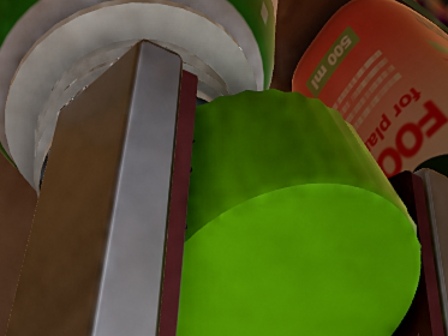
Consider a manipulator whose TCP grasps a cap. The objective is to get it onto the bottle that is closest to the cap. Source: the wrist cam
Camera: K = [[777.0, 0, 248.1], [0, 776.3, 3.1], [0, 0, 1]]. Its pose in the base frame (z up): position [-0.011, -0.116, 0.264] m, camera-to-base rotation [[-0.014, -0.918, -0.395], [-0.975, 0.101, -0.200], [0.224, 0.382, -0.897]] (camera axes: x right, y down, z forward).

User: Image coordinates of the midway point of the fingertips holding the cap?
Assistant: x=266, y=151
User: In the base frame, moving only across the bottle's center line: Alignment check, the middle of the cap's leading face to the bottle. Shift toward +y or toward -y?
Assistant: +y
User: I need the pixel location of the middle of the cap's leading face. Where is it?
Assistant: x=245, y=202
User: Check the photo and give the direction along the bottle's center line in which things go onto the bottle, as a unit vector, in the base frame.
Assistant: [0.00, 0.00, -1.00]
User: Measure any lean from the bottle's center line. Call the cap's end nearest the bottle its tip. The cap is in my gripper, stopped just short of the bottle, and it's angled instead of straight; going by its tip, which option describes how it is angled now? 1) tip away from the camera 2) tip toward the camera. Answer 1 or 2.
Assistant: 2
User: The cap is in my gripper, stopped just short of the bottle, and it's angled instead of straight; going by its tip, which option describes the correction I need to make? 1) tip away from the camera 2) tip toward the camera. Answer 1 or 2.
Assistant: 1
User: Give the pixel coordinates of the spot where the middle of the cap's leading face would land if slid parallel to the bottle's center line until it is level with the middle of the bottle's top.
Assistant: x=239, y=185
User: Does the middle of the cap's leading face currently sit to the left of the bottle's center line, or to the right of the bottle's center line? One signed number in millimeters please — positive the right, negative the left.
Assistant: 10.5
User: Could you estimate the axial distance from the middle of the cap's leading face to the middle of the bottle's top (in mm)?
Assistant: 3.4 mm
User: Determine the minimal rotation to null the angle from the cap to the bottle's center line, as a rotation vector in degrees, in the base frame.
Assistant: [-3, 2, 0]
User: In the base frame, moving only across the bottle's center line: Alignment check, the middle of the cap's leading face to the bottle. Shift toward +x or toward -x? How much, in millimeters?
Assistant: +x, 2.4 mm
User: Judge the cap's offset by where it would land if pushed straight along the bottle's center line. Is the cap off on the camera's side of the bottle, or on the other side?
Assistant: the other side
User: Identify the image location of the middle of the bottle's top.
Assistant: x=148, y=182
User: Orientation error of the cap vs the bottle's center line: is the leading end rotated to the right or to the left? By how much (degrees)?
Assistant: Left, 3°
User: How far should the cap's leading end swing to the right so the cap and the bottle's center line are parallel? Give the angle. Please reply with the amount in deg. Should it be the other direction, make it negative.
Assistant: 3
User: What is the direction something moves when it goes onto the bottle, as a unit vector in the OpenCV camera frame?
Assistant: [-0.22, -0.38, 0.90]
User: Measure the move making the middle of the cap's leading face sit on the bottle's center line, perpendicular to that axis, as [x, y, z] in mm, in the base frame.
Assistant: [2.4, 11.1, 0.0]
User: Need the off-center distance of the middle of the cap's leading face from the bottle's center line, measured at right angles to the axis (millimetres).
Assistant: 11.3 mm
